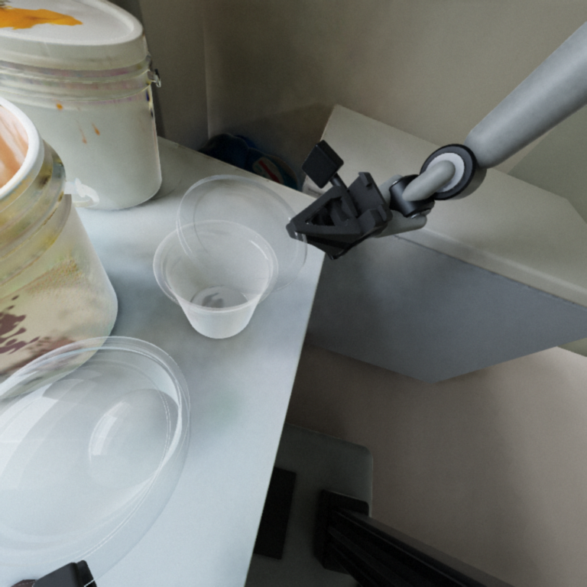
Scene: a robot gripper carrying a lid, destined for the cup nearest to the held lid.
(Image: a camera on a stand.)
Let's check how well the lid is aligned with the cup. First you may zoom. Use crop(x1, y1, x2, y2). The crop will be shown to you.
crop(70, 40, 400, 370)
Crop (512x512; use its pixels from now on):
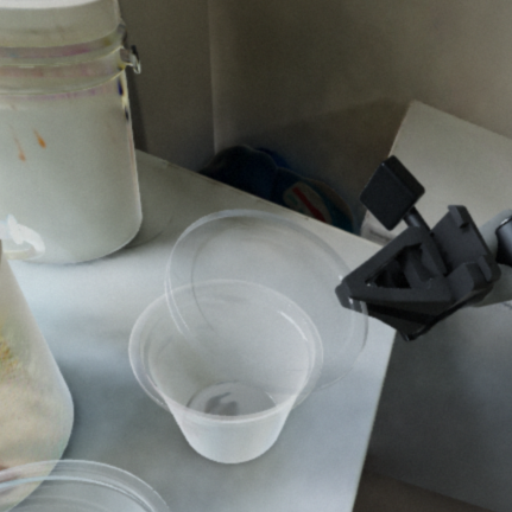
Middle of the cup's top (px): (233, 342)
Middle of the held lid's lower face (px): (278, 299)
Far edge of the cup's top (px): (239, 279)
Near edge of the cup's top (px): (225, 424)
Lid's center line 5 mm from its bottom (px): (280, 295)
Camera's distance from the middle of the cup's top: 25.1 cm
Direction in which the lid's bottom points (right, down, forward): [-0.48, 0.35, 0.81]
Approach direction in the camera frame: [-0.25, 0.53, 0.81]
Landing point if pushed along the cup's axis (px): (274, 331)
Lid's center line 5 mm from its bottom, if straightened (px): (278, 293)

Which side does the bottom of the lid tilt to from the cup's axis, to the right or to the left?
Left

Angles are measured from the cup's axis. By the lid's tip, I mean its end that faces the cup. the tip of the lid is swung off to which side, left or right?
left

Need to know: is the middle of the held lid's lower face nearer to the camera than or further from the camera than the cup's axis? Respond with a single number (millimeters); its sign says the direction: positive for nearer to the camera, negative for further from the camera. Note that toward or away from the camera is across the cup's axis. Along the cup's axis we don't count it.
-13

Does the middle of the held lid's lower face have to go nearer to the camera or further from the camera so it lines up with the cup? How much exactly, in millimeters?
Nearer, 13 mm

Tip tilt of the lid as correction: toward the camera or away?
As correction, the tip should be tilted 10° toward the camera.
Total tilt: 17°
